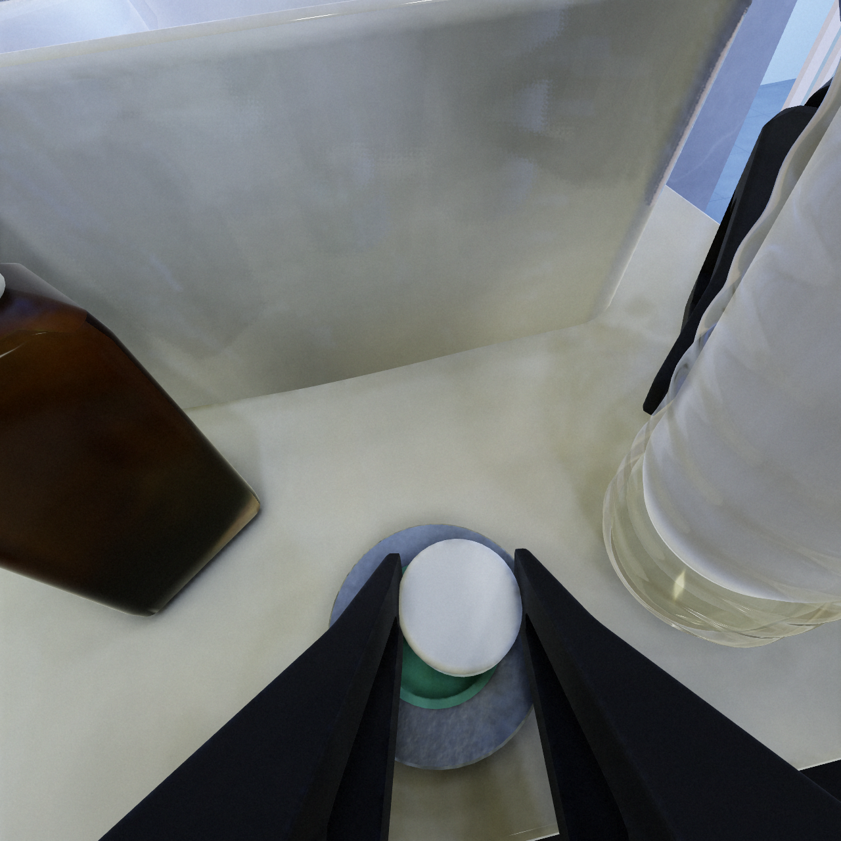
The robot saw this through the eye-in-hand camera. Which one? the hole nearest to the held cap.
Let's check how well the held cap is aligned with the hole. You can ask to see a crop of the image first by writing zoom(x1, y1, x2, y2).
zoom(310, 510, 620, 820)
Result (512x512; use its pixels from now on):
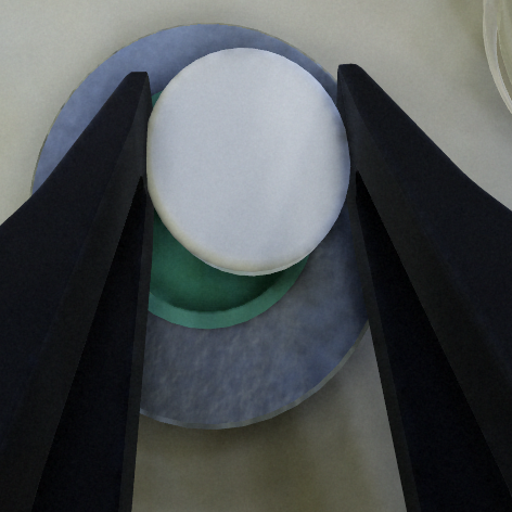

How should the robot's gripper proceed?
Tilt the held cap's back end 5° up in the image, pivoting on its lower end. Shift the held cap 0.7 cm left and 0.3 cm down in the image. Then slide it straight in.

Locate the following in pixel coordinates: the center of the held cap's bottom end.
(246, 165)

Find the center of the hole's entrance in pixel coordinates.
(205, 192)

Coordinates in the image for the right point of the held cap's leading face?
(341, 162)

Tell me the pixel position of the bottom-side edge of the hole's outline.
(207, 312)

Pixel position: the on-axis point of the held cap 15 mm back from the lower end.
(244, 149)

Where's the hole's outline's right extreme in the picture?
(306, 189)

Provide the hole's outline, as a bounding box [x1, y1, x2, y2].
[106, 91, 306, 311]

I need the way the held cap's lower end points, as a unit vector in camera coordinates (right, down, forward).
[0.09, 0.54, 0.84]

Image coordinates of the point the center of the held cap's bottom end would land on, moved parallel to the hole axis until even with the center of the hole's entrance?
(247, 170)
